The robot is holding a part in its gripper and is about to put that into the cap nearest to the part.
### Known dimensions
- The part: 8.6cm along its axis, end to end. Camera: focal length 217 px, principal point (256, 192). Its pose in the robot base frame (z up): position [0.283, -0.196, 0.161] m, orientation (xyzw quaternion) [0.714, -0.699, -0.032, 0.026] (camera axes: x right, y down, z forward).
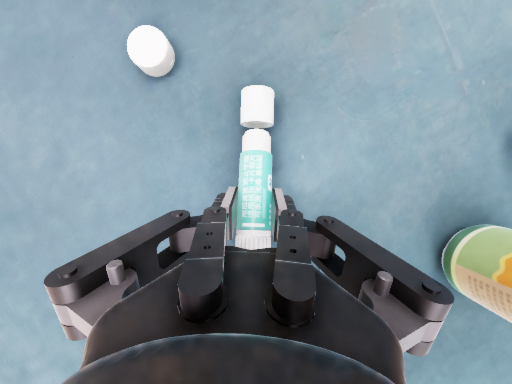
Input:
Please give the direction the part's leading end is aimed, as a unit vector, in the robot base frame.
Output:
[0.97, -0.01, -0.26]
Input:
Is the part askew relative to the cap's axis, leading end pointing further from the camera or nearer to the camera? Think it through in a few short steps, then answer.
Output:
If it were straight, the part would be seen about 80° from end-on
It's seen about 65° from end-on
Its tail end leans 80 - 65 = 15° nearer to the camera, so its leading end points further from the camera
=> further
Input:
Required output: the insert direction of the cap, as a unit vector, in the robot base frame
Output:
[1.00, 0.00, 0.00]
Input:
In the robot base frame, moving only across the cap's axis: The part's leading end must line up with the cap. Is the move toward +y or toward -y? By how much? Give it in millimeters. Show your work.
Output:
Move to the right ≈ -0.1 mm, along [0.00, -1.00, -0.01]
Move further from the camera ≈ 2.8 mm, along [0.00, 0.01, -1.00]
y: -0.1 × -1.0 + 2.8 × 0.01 = 0.1 mm
=> +y, 0.1 mm
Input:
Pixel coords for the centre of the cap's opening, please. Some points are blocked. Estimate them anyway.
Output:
(256, 125)
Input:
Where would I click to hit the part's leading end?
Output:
(256, 134)
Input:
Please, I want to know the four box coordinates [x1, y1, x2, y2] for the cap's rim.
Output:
[242, 121, 270, 128]
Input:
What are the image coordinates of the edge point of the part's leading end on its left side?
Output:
(244, 133)
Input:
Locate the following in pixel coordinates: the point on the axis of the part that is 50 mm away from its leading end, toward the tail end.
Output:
(254, 199)
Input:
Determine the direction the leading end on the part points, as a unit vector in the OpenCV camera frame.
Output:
[0.03, -0.98, 0.18]
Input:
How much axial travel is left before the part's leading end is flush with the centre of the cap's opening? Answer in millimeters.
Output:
7.5 mm
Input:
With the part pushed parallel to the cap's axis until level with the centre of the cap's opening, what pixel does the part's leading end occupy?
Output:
(257, 124)
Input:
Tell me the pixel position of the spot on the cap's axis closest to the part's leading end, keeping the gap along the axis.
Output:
(256, 134)
